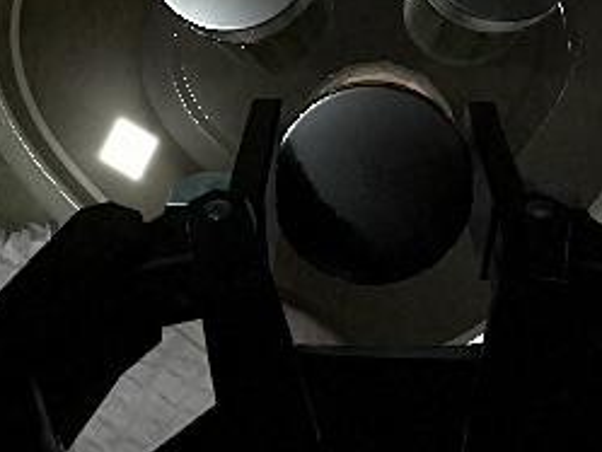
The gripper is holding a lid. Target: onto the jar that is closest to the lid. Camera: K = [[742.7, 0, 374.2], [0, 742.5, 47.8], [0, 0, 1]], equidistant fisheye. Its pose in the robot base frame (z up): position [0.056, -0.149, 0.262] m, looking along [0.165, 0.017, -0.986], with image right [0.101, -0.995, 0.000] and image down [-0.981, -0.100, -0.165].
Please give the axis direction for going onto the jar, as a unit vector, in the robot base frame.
[0.00, 0.00, -1.00]
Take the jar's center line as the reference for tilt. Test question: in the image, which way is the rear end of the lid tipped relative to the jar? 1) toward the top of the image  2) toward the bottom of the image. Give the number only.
2
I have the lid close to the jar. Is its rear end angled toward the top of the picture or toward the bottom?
Bottom
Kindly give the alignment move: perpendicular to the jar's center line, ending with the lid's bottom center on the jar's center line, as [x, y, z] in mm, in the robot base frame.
[9.1, 0.0, 0.0]
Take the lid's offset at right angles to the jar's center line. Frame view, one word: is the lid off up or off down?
down
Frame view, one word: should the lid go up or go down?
up
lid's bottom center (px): [372, 177]
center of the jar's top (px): [376, 139]
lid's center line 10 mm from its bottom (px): [372, 184]
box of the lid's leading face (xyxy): [276, 80, 469, 271]
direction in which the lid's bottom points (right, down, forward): [0.01, 0.04, 1.00]
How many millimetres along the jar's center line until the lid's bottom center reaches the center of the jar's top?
Can't tell exactly when looking along the axis: probably 0 to 16 mm. A side view would settle it.
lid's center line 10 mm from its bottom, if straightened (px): [372, 178]
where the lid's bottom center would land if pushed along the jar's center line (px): [372, 177]
